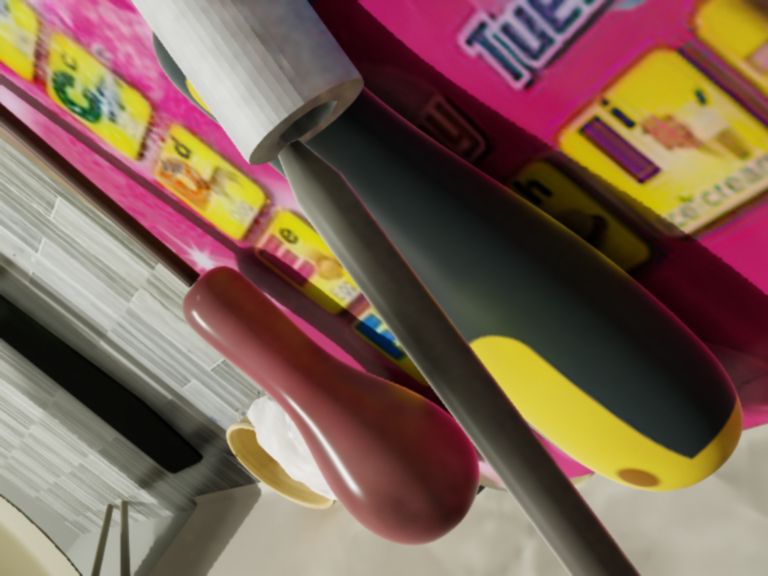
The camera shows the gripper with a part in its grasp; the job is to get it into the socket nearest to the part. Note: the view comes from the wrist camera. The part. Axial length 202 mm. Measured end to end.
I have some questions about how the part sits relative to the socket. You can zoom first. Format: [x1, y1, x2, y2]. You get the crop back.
[180, 80, 420, 320]
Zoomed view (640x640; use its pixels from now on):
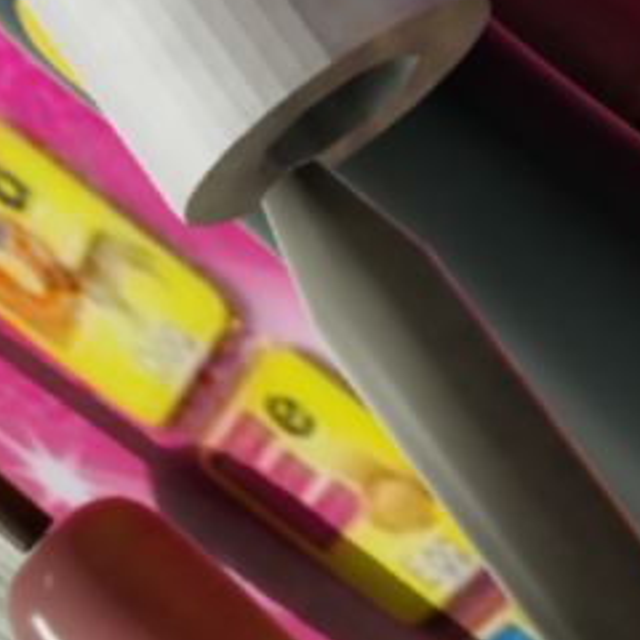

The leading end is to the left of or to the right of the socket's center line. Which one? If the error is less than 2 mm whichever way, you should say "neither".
left

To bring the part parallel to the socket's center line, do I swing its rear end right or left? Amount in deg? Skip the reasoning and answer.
1 degree left

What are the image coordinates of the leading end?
[290, 181]

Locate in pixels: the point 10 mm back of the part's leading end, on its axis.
[423, 361]

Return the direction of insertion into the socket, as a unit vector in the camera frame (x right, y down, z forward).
[-0.58, -0.81, 0.02]

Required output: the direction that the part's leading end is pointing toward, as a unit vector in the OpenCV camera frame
[-0.59, -0.80, 0.07]

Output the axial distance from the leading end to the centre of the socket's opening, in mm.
1.0

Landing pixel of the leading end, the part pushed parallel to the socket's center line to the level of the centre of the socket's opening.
[277, 162]
